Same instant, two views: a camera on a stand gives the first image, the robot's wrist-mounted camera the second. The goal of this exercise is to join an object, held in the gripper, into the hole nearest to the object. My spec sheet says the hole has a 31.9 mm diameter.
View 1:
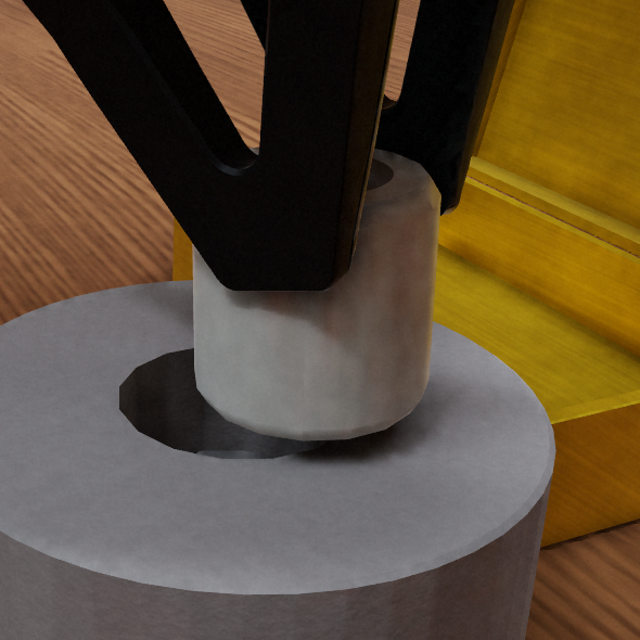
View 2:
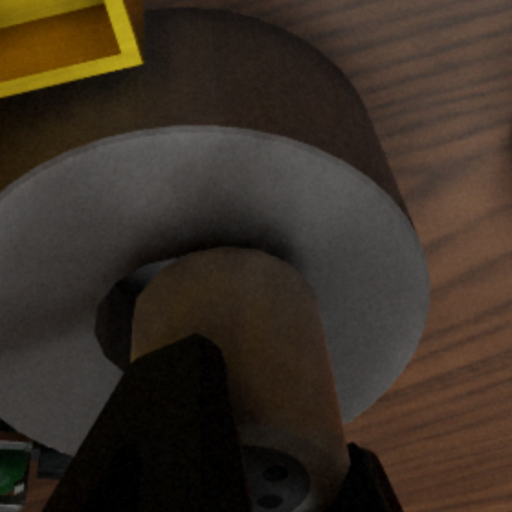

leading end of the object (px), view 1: (309, 390)
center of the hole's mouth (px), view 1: (236, 397)
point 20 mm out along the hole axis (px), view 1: (242, 261)
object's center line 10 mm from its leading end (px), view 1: (311, 321)
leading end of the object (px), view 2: (225, 306)
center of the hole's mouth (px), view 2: (188, 325)
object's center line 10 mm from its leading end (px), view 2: (229, 358)
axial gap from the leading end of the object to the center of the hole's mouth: 3.5 mm
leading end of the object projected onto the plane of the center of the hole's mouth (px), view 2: (223, 289)
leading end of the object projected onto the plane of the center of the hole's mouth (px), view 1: (307, 414)

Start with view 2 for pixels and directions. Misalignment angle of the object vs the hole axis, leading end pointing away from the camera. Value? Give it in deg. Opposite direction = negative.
-1.8

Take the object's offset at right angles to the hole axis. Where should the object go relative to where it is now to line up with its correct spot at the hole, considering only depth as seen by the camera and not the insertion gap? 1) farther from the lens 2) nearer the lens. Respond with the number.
1

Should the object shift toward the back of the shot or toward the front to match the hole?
Toward the back

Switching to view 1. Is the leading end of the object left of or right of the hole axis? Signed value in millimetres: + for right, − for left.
9.7

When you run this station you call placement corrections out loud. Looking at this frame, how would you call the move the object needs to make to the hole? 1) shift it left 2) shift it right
1
